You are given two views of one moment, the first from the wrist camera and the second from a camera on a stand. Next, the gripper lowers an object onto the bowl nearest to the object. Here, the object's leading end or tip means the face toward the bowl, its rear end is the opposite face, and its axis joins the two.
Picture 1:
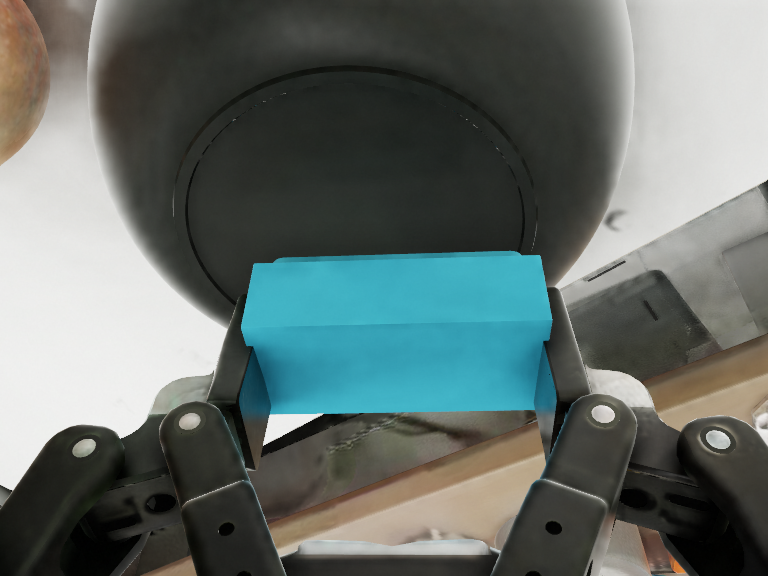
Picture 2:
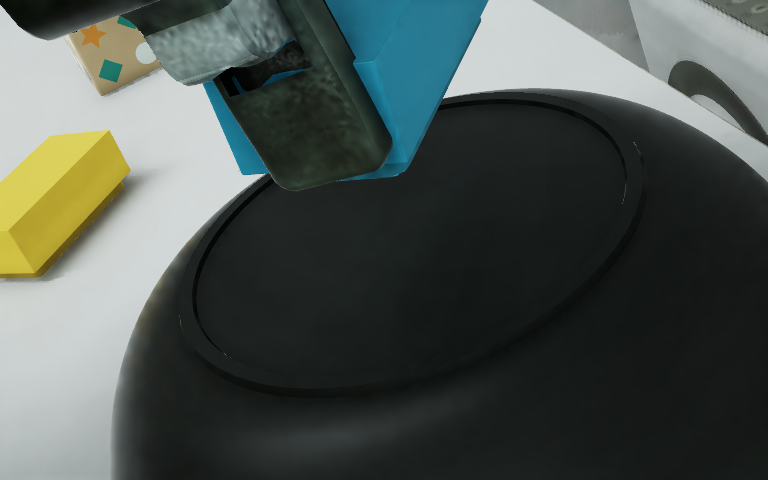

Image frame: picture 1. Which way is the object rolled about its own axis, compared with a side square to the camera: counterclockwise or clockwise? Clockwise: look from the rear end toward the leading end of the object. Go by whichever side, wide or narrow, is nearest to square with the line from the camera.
Counterclockwise
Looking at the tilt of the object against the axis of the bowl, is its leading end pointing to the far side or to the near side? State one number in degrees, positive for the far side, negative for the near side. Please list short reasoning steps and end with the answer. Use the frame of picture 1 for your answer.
If it were straight, the object would be seen about 44° from end-on
It's seen about 47° from end-on
Its rear end leans 47 - 44 = 3° to the far side, so its leading end points to the near side
Final answer: -3
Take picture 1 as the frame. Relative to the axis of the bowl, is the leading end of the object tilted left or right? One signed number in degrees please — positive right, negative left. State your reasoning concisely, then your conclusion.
Leading end at (398, 292)
20 mm back along its center line: (398, 357)
If it were straight, that would be at (398, 355)
The difference has a component of 0.4 px left
At about 4.47 px/mm, that's 0.4 / 4.47 = 0.1 mm
Its rear end leans asin(0.1 / 20) = 0° that way
Final answer: 0
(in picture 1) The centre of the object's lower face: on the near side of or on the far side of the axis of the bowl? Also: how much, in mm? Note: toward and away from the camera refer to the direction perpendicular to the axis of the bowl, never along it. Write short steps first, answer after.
Picture 1: leading end at (398, 292), bowl at (355, 234)
Picture 2: leading end at (385, 95), bowl at (402, 222)
Let g be the gap along the axis, d the offset away from picture 1's camera, and s the offset to the right in picture 1
s ≈ 11.3 mm
In picture 1 it looks 13.5 mm out along the axis: 0.64 g + 0.77 d - 0.03 s = 13.5
In picture 2 it looks 24.2 mm out along the axis: 0.86 g - 0.29 d + 0.43 s = 24.2
Solving: g = 22.3 mm, d = -0.6 mm
Final answer: 0.6 mm to the near side
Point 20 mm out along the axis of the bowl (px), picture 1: (352, 286)
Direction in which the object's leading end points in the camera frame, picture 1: [0.02, -0.72, 0.69]
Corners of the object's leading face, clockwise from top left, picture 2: (369, 31), (485, 16), (405, 177), (269, 187)
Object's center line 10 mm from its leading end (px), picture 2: (370, 50)
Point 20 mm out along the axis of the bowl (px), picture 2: (369, 137)
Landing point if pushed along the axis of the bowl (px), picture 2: (420, 189)
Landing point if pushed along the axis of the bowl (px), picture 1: (398, 233)
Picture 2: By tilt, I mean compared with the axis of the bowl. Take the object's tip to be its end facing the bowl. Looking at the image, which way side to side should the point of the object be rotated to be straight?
Right
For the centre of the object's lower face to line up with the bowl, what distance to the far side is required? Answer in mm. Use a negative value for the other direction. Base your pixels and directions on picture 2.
-9.8
